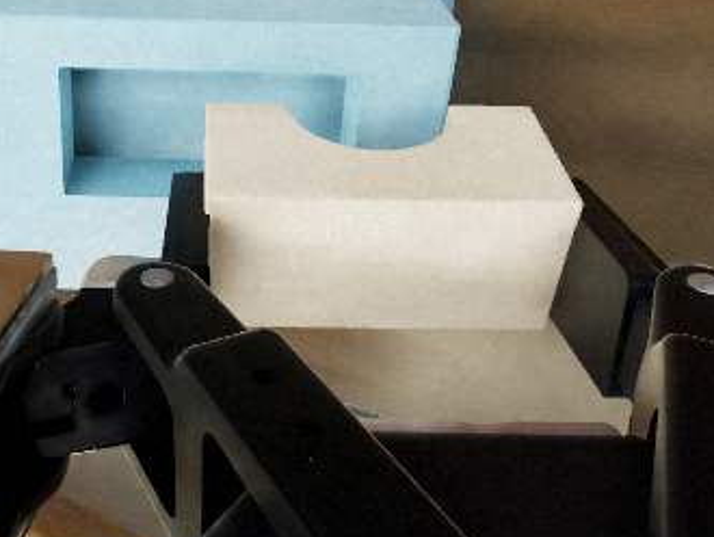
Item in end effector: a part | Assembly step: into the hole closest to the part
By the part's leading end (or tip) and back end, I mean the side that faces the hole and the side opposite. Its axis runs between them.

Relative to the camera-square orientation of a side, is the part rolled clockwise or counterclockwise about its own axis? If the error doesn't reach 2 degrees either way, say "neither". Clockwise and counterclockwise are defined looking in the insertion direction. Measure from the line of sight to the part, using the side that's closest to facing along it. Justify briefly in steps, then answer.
Across its leading end, its midline runs from [204, 163] to [515, 167]
Square to the camera, that would run from [210, 198] to [517, 130]
So it's rolled about 17° clockwise
So: Clockwise

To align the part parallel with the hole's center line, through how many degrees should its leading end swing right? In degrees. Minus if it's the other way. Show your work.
Leading end at [360, 165]
20 mm back along its center line: [376, 232]
If it were straight, that would be at [378, 221]
The difference has a component of 3.7 px left
At about 5.71 px/mm, that's 3.7 / 5.71 = 0.6 mm
Its back end leans asin(0.6 / 20) = 2° that way, so its leading end points right
So: -2

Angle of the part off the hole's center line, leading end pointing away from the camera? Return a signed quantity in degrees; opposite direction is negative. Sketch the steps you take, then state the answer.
Leading end at [360, 165]
20 mm back along its center line: [376, 232]
If it were straight, that would be at [378, 221]
The difference has a component of 11.7 px away from the camera
At about 4.73 px/mm, that's 11.7 / 4.73 = 2.5 mm
Its back end leans asin(2.5 / 20) = 7° that way, so its leading end points towards the camera
So: -7

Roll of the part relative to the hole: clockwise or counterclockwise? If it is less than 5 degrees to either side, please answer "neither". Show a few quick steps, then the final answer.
Across its leading end, its midline runs from [204, 163] to [515, 167]
Matched to the hole, that would run from [204, 161] to [514, 169]
So it's rolled about 1° counterclockwise
So: neither
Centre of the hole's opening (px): [208, 137]
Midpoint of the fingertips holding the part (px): [365, 208]
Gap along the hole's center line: 13.0 mm
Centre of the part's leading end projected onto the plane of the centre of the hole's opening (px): [350, 135]
